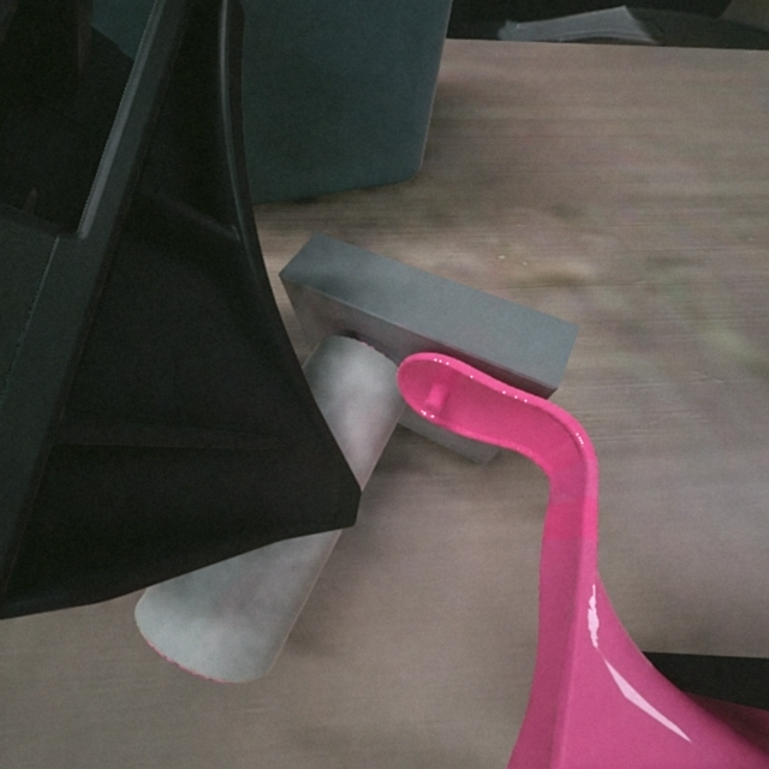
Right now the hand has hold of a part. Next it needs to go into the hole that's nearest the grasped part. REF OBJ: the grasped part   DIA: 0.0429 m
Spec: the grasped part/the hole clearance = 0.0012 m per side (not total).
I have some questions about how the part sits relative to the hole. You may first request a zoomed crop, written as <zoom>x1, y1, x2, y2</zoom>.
<zoom>70, 280, 510, 720</zoom>
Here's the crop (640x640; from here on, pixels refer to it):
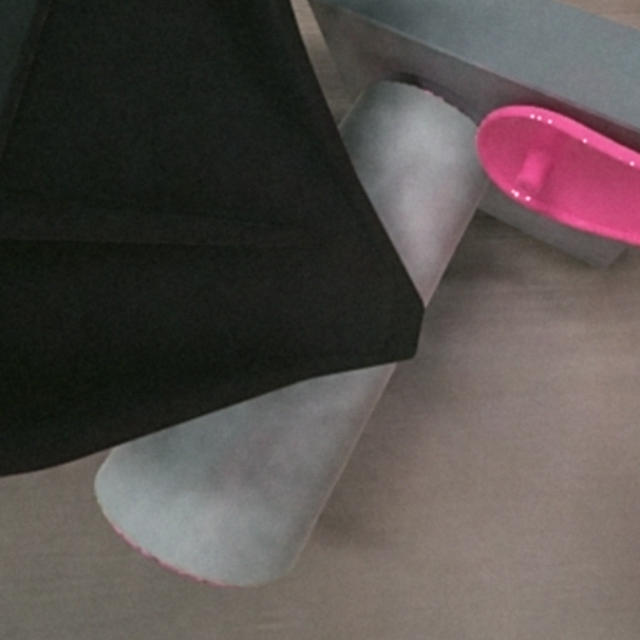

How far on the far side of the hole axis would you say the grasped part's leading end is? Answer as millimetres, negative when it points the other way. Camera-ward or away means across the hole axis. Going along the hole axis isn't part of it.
0.8

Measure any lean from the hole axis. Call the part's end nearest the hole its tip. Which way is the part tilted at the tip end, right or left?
Left
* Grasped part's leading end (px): (430, 129)
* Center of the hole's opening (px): (439, 128)
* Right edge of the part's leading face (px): (495, 168)
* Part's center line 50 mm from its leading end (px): (333, 291)
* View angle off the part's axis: 67 deg
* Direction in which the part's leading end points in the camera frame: [0.45, -0.81, 0.39]
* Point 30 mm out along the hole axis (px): (382, 217)
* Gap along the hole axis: 1.4 mm
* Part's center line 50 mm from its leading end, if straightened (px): (327, 287)
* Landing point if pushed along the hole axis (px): (433, 125)
